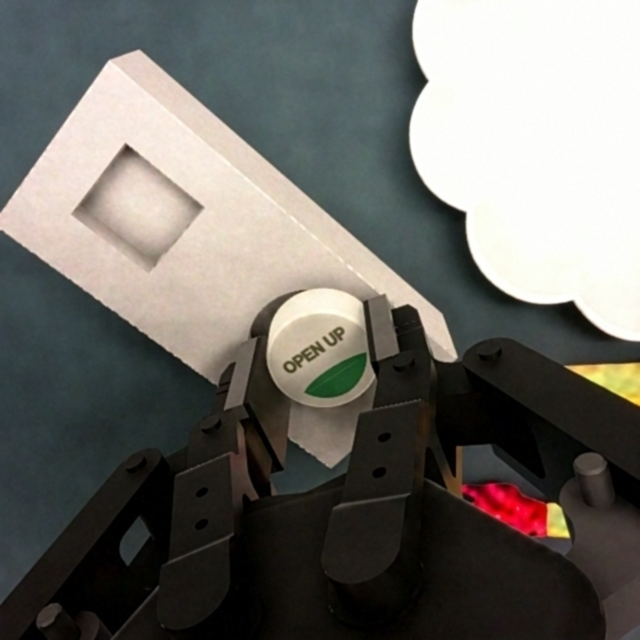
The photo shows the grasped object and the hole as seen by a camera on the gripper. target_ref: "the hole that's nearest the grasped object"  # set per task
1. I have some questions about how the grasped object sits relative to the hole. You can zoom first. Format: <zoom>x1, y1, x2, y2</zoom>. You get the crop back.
<zoom>180, 210, 490, 520</zoom>
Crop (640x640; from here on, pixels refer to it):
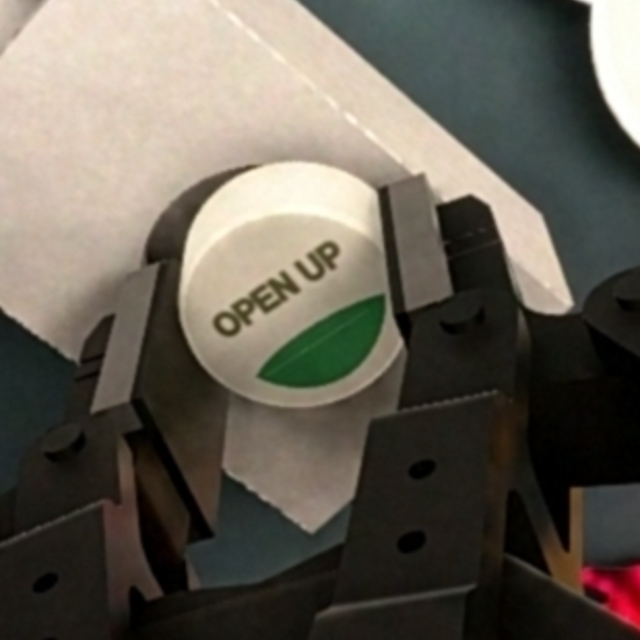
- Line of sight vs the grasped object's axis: 28°
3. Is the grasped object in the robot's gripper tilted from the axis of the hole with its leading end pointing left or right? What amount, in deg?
Right, 1°
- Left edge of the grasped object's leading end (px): [184, 260]
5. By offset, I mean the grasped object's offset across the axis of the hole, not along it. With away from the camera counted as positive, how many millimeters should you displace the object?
4.8 mm
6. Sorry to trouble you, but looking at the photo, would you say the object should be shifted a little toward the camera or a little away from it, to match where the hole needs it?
away
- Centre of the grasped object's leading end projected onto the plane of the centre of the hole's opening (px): [296, 252]
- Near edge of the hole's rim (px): [269, 164]
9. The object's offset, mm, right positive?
4.1 mm
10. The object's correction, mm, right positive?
-4.1 mm
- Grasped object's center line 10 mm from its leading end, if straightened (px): [296, 298]
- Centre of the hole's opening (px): [267, 281]
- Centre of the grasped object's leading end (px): [296, 263]
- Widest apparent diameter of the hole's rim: 255 px
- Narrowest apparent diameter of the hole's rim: 222 px
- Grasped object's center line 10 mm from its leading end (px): [295, 298]
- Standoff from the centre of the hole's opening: 3.4 mm
